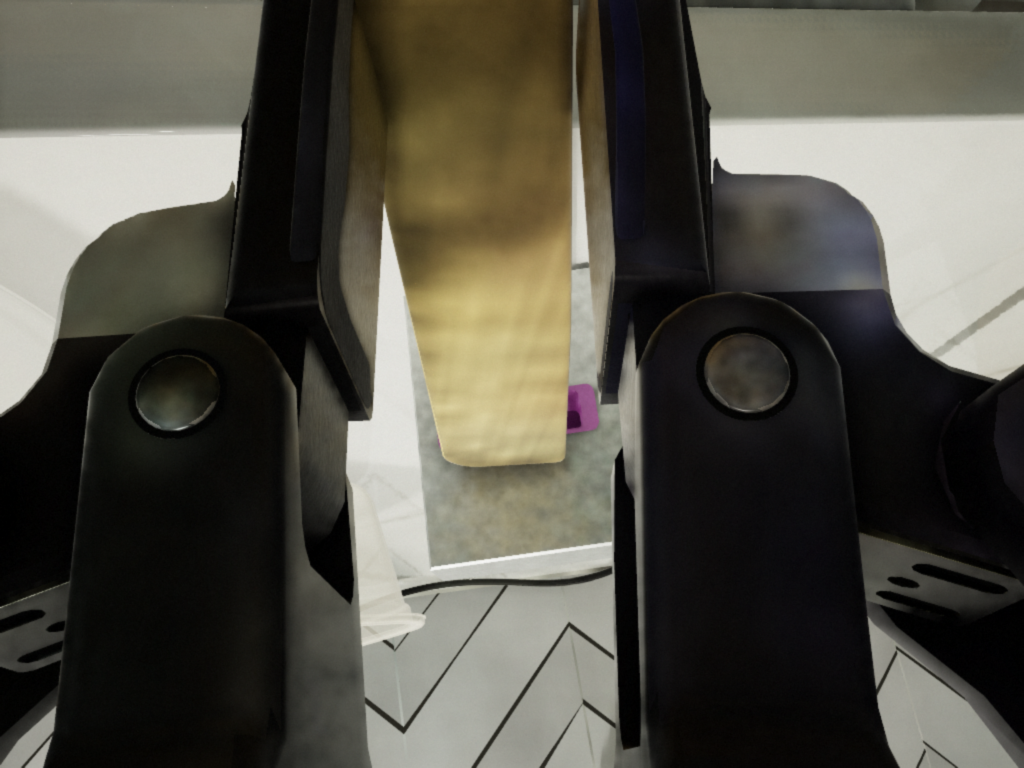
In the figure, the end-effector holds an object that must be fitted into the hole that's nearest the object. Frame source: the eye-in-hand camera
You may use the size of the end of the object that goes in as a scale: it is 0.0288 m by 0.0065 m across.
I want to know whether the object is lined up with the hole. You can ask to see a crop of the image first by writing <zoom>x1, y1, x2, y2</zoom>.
<zoom>390, 290, 660, 560</zoom>
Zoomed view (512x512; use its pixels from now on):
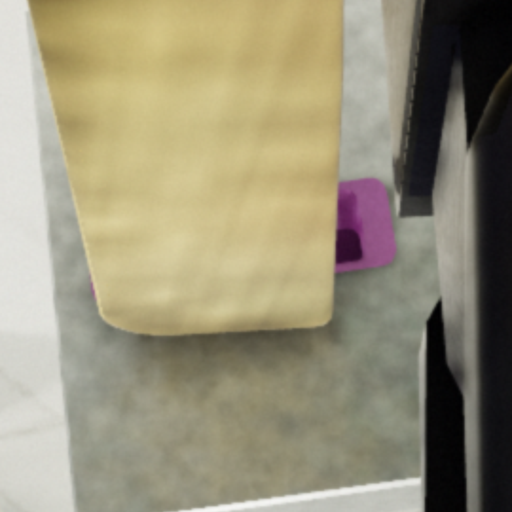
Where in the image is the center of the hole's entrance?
(239, 241)
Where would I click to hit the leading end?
(214, 311)
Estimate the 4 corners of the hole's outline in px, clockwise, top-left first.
(113, 223), (356, 188), (367, 259), (121, 295)
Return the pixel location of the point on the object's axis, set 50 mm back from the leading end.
(211, 182)
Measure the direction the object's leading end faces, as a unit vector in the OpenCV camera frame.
[0.00, 0.33, 0.94]
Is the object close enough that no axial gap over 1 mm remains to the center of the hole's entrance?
yes
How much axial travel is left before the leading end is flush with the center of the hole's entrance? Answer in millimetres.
0.8 mm
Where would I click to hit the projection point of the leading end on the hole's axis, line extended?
(238, 239)
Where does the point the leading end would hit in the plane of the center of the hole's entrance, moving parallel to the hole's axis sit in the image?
(214, 312)
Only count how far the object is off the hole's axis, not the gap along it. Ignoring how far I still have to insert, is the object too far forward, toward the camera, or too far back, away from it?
It's too far forward.
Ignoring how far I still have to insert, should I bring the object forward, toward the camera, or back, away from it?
I should bring it back.
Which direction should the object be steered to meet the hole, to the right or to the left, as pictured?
It should be steered to the right.
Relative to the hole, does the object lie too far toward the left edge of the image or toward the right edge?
It lies too far toward the left edge.
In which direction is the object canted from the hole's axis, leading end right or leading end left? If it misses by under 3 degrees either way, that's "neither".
left
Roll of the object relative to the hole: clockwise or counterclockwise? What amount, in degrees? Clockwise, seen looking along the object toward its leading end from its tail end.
clockwise, 5 degrees
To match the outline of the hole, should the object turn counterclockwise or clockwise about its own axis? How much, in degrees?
counterclockwise, 5 degrees
